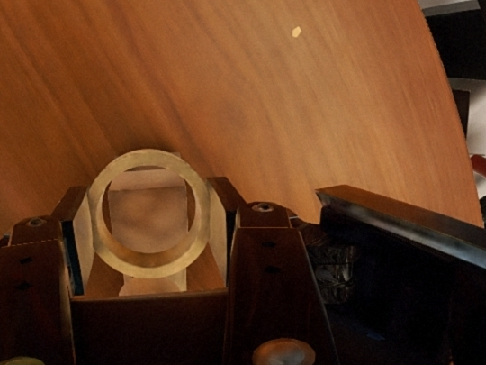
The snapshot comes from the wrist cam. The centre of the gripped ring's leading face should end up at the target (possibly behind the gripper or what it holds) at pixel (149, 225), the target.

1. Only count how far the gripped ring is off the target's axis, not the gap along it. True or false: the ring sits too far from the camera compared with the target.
False

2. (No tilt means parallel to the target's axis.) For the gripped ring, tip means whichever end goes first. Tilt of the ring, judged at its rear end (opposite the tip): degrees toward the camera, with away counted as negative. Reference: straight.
6.9°
